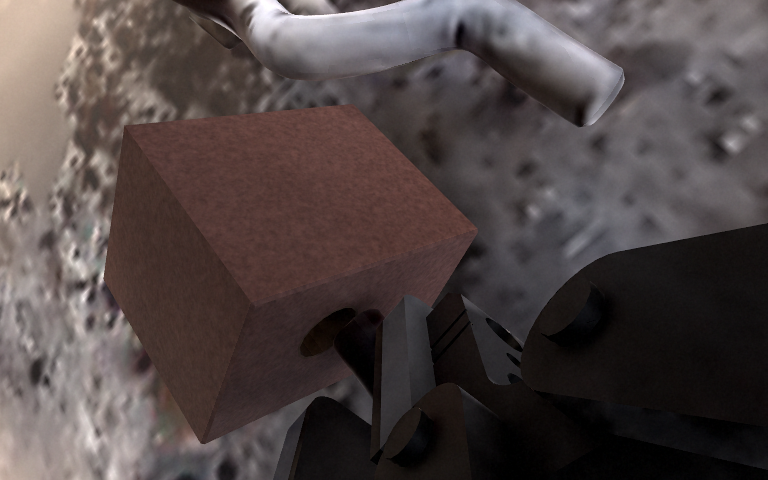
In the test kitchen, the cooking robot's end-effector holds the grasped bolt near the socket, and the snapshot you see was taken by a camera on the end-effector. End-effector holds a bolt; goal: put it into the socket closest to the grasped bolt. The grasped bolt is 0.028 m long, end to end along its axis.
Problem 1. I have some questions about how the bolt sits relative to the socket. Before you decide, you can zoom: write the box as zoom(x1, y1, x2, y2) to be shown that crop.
zoom(260, 220, 420, 380)
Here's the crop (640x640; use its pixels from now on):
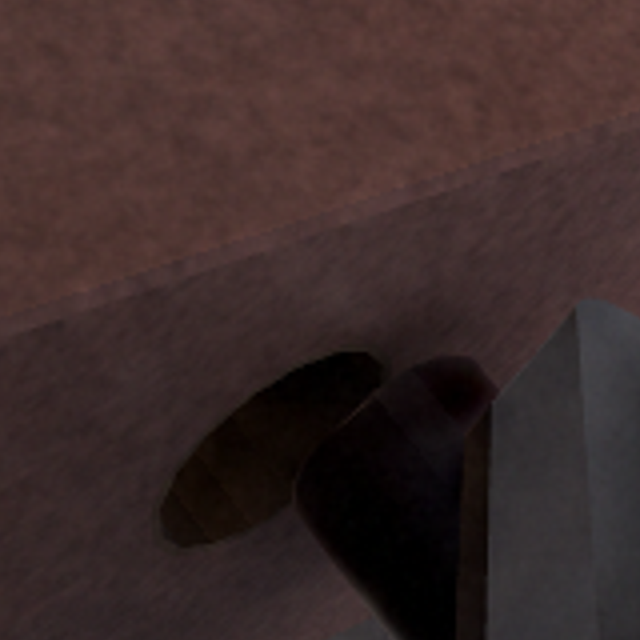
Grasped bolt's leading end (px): [384, 431]
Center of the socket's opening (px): [273, 450]
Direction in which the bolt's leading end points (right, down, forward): [-0.59, -0.69, 0.42]
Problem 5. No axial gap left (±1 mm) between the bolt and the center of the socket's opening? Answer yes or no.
Yes
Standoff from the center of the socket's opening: 1 mm
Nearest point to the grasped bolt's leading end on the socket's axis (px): [281, 461]
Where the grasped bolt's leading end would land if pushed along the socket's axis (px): [376, 421]
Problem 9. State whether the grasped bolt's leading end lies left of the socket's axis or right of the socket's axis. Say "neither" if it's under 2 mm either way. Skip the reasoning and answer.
Right
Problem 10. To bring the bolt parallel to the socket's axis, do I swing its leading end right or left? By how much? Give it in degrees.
1 deg left
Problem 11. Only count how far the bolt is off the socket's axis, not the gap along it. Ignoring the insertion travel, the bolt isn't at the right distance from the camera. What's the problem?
It's too far from the camera.
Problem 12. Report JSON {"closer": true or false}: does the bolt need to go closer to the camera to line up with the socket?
{"closer": true}
